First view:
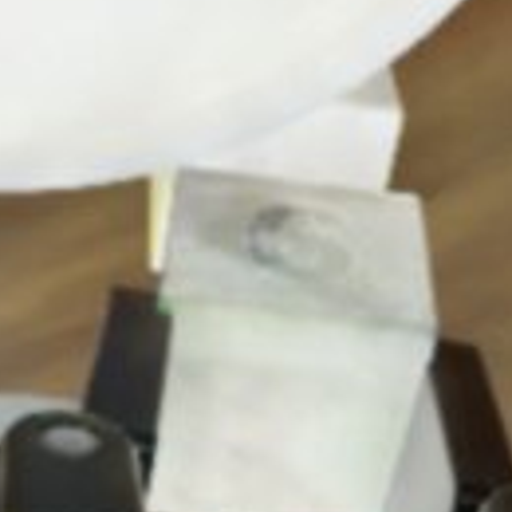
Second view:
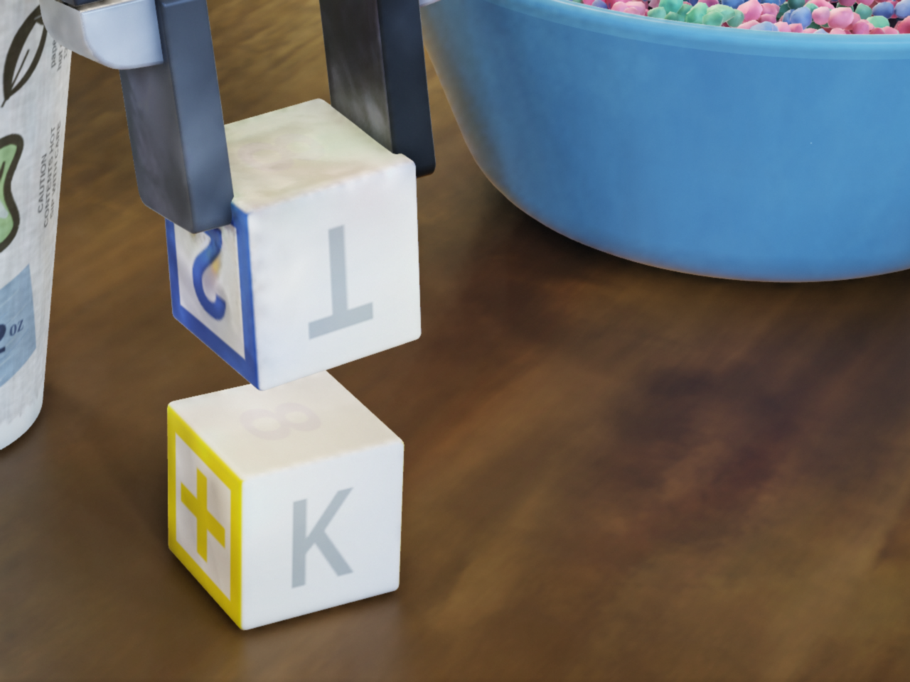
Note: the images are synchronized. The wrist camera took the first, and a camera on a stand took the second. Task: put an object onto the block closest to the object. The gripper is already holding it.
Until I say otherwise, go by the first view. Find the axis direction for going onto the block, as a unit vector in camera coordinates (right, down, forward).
[-0.06, -0.44, 0.90]

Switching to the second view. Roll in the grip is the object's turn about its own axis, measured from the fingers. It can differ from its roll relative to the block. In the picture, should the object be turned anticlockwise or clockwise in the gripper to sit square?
clockwise

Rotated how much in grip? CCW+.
+3°

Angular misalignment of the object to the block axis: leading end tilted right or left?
right

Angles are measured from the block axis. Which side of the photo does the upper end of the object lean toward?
The left.

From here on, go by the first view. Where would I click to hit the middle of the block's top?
[274, 195]

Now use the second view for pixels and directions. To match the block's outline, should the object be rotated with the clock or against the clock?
with

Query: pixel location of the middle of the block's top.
[284, 420]

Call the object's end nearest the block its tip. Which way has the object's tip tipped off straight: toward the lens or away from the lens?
Away from the lens, by 2°.

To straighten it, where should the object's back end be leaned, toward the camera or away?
It should be leaned away from the camera.

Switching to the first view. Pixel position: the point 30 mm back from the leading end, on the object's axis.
[277, 422]

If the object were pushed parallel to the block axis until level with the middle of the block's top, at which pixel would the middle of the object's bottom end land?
[274, 213]

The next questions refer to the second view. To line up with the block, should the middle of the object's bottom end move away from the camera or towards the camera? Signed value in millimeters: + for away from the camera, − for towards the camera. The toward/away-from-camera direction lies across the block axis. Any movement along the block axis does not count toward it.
2.1

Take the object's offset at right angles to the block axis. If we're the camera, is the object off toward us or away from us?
toward us

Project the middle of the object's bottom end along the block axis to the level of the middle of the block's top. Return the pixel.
[294, 426]

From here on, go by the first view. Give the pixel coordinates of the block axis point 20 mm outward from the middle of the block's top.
[283, 273]

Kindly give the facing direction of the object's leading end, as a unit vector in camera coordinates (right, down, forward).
[0.02, -0.43, 0.90]

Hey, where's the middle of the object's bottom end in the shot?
[282, 281]

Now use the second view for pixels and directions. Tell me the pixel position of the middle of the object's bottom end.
[296, 329]

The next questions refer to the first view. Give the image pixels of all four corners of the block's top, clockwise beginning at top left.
[183, 78], [407, 113], [359, 303], [146, 274]

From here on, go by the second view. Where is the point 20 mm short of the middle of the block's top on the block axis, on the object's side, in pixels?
[285, 310]

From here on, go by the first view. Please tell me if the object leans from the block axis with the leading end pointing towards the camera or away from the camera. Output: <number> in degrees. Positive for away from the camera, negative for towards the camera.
1

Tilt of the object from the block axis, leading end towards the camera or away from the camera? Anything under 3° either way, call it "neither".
neither
